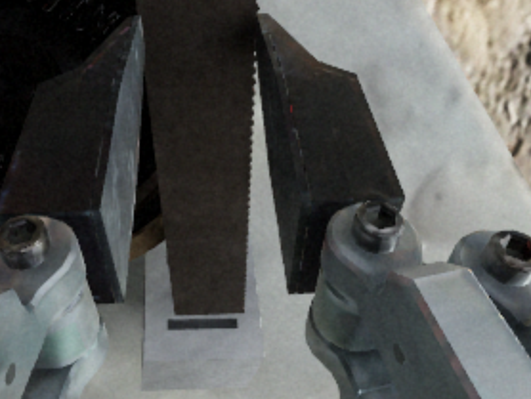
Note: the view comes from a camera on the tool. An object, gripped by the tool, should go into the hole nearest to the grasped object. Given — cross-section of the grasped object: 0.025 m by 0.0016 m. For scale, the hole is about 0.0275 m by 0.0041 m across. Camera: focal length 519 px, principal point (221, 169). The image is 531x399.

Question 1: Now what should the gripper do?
Tilt the object's rear end 10° right and 7° towards the camera, pivoting on its leading end. Twist it 2° counterclockwise, as seen from its rear end. Shift the object 1.3 mm left and 2.4 mm away from the camera. Then guide it straight in.
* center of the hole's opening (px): (202, 323)
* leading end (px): (209, 312)
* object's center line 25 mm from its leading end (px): (208, 271)
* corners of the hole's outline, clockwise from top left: (167, 319), (237, 318), (237, 328), (167, 329)
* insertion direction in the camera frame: [-0.14, 0.59, 0.79]
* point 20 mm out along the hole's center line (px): (208, 304)
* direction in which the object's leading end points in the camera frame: [0.00, 0.73, 0.69]
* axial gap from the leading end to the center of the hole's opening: 18.7 mm
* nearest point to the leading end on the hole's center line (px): (208, 305)
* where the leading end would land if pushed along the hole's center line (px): (204, 330)
